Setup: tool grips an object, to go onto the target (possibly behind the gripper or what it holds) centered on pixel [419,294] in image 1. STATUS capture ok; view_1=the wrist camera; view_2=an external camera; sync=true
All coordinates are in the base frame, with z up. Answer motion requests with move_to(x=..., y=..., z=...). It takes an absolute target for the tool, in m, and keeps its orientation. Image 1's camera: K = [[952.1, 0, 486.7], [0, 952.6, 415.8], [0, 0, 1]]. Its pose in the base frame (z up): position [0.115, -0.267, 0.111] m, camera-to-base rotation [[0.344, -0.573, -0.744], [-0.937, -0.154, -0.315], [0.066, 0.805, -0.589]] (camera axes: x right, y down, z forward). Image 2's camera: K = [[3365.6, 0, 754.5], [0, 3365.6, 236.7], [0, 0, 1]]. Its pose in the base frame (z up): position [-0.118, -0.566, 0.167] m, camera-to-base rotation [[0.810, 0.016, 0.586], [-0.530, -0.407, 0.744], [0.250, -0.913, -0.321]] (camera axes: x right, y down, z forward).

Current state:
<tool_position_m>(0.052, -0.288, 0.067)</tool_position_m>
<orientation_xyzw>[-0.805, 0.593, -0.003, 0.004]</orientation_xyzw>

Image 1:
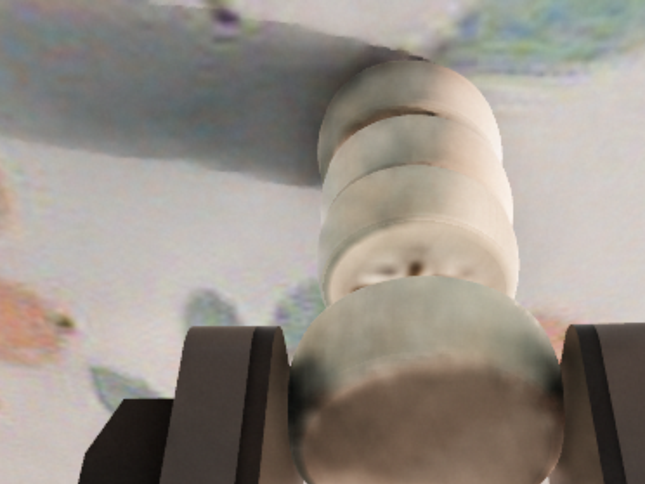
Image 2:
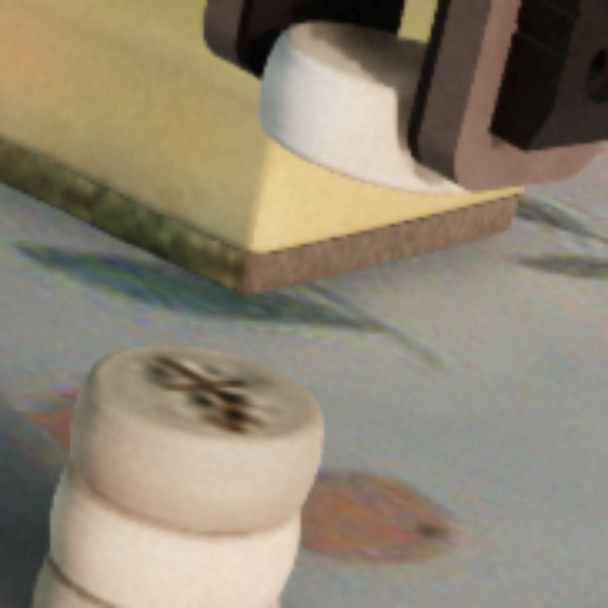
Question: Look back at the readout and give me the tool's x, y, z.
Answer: (0.052, -0.288, 0.067)

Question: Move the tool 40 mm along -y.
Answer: move_to(x=0.052, y=-0.328, z=0.067)
